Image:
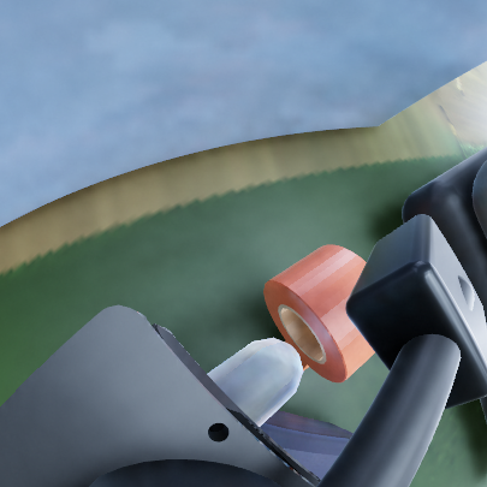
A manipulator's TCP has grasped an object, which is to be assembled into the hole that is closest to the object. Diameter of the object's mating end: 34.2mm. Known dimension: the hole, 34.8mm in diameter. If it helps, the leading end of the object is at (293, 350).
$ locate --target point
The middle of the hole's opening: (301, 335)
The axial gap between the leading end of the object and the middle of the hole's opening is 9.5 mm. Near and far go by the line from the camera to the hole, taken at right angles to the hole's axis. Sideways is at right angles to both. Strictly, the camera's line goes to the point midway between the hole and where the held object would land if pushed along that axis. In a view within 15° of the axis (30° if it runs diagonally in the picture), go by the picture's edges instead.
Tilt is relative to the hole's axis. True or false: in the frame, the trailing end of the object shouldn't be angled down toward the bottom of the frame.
True
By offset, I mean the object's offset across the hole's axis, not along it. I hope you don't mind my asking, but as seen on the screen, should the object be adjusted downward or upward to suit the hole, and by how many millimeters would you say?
Upward, 4 mm
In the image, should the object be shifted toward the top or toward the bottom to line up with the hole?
Toward the top
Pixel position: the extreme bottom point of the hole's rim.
(320, 360)
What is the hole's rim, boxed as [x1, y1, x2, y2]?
[281, 308, 322, 360]
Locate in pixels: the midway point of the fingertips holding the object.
(180, 428)
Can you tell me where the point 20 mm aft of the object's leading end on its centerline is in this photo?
(264, 375)
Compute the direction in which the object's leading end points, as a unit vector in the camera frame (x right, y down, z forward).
[0.75, -0.55, 0.37]
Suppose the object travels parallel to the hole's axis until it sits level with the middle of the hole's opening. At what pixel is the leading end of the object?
(306, 340)
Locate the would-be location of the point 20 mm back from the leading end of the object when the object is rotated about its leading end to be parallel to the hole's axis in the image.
(262, 373)
